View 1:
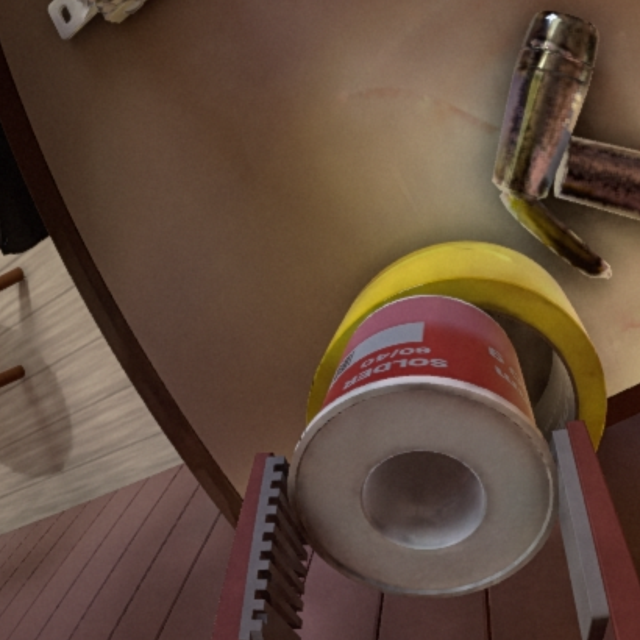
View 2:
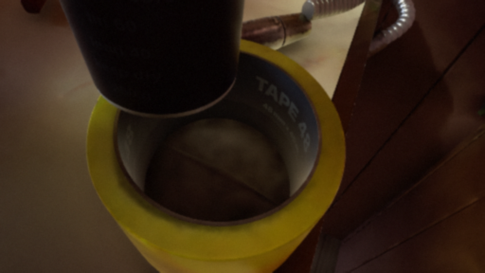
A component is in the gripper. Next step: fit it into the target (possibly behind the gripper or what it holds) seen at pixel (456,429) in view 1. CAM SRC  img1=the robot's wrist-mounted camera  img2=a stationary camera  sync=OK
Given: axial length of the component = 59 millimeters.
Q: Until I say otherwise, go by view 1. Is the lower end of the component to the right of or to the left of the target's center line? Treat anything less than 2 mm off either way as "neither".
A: Left
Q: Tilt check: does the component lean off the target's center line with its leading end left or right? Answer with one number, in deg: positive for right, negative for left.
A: -1
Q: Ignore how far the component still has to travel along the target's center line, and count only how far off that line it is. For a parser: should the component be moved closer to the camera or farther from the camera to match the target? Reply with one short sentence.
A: It should be moved farther from the camera.
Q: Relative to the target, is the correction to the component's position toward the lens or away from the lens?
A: Away from the lens
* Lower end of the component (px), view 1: (430, 380)
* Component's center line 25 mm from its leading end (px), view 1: (427, 423)
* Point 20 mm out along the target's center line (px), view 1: (455, 463)
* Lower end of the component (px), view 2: (168, 65)
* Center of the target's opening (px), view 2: (221, 116)
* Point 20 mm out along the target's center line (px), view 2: (223, 76)
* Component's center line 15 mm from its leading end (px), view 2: (163, 29)
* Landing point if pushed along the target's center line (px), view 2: (171, 89)
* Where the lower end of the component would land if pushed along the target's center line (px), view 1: (431, 363)
